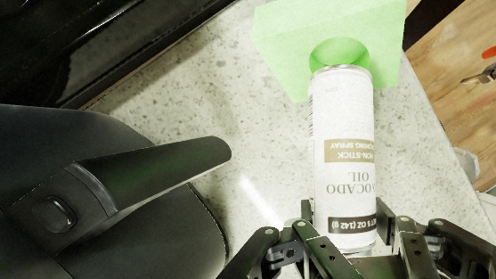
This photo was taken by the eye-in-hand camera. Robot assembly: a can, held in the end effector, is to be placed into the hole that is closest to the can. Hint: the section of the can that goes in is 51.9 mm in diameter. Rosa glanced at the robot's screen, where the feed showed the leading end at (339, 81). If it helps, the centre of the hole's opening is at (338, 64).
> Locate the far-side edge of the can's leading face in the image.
(339, 93)

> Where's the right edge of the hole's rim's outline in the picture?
(369, 62)

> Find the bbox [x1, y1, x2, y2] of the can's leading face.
[308, 63, 371, 94]

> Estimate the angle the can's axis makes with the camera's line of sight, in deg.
64°

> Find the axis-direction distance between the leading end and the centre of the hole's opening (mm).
23.4 mm

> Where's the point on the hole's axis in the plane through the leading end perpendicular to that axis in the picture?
(339, 86)

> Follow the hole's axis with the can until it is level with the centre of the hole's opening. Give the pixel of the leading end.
(339, 58)

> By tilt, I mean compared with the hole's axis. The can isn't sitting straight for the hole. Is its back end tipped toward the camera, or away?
Away

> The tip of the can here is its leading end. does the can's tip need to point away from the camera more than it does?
yes

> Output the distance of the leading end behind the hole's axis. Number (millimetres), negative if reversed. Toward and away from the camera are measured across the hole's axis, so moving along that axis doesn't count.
-6.3

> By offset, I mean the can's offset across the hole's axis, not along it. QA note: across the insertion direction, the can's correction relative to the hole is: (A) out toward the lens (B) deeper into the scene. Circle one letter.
B
